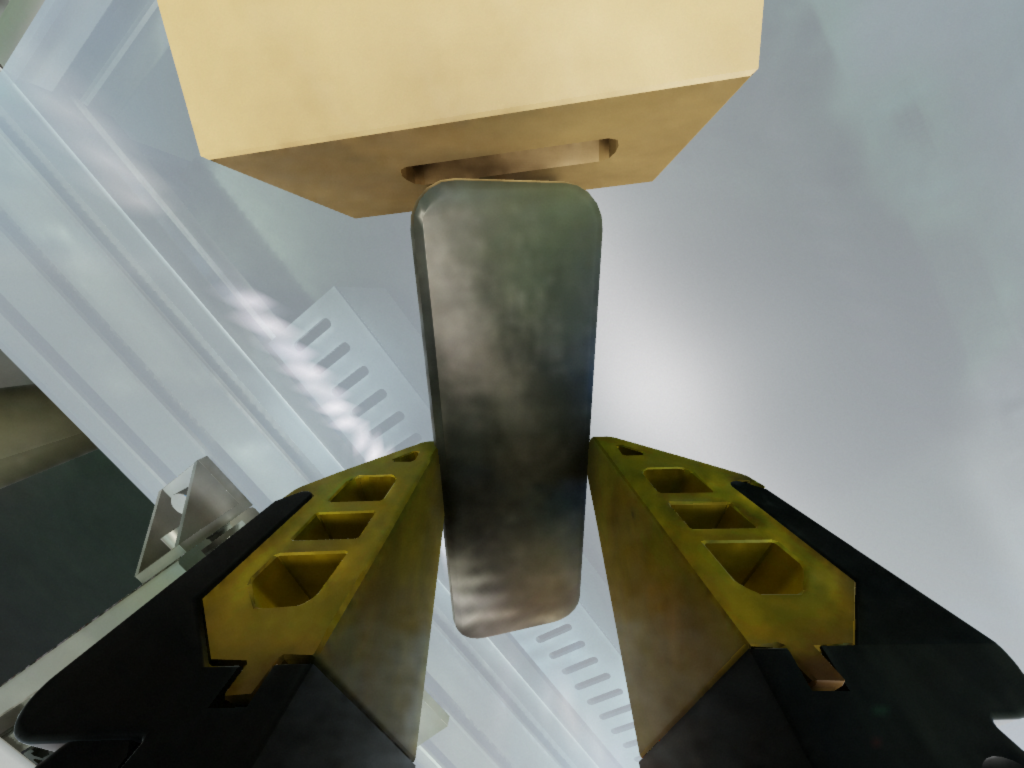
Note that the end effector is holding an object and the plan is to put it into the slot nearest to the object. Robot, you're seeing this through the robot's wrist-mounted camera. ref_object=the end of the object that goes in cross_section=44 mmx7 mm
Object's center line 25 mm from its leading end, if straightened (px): (519, 298)

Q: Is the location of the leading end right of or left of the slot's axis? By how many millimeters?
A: 0.4 mm right
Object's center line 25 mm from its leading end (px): (512, 298)
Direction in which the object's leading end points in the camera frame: [-0.02, -0.94, -0.33]

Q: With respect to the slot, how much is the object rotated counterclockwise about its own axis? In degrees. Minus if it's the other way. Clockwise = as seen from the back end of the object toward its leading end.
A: -17.2

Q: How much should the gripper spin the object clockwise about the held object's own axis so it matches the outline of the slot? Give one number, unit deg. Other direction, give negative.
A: -17.2
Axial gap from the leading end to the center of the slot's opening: 5.1 mm
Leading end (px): (509, 180)
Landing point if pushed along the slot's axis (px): (507, 154)
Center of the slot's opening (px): (506, 164)
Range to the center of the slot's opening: 9.2 cm

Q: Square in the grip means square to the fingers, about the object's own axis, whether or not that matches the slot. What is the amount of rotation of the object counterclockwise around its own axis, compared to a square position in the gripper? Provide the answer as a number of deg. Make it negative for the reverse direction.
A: -10.7

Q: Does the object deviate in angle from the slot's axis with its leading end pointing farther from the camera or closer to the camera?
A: Closer

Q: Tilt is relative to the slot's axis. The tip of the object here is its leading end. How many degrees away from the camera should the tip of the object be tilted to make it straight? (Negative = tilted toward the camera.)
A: 4.6°

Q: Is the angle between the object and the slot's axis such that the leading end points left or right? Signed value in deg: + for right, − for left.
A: 3.9

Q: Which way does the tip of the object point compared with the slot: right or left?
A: Right

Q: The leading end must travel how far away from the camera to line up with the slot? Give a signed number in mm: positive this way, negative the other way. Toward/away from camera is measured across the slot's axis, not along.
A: 5.4

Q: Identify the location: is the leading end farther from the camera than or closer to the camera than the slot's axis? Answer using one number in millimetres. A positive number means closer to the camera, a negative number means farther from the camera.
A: 5.4
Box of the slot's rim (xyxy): [393, 136, 623, 186]
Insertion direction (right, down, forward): [-0.09, -0.96, -0.25]
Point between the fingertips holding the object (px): (514, 453)
